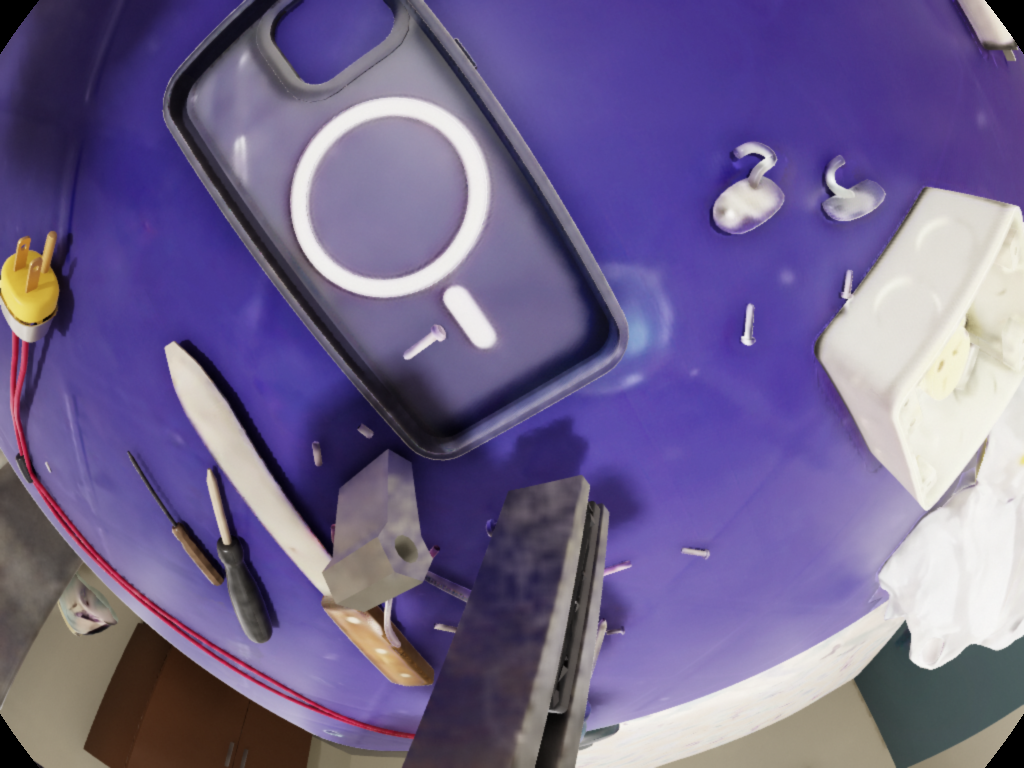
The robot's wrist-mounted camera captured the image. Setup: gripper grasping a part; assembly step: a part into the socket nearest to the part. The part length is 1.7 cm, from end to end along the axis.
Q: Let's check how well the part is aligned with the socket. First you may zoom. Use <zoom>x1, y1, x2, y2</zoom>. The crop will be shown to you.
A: <zoom>370, 500, 510, 640</zoom>
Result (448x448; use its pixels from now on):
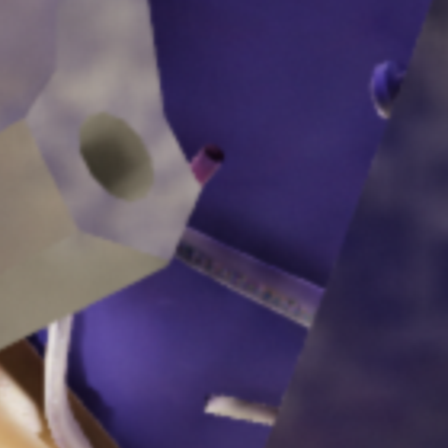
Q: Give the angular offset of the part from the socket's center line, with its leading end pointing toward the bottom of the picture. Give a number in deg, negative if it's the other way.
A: -10
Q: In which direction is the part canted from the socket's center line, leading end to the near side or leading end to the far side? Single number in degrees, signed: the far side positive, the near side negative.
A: +1
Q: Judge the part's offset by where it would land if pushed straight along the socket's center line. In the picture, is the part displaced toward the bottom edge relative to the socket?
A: Yes
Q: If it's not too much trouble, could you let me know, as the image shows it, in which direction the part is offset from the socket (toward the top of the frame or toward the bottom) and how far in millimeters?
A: Toward the bottom of the frame, 7.3 mm
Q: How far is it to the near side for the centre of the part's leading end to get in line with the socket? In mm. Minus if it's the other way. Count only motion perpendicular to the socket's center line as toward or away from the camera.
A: -2.5
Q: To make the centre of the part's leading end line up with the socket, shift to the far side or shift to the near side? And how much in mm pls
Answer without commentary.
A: 2.5 mm to the far side
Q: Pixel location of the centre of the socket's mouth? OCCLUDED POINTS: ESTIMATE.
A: (117, 156)
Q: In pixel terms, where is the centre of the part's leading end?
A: (382, 97)
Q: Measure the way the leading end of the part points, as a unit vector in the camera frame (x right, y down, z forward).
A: [-0.84, 0.44, 0.31]
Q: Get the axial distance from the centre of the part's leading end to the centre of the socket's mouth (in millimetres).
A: 28.3
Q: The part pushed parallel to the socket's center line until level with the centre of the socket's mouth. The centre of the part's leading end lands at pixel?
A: (144, 233)
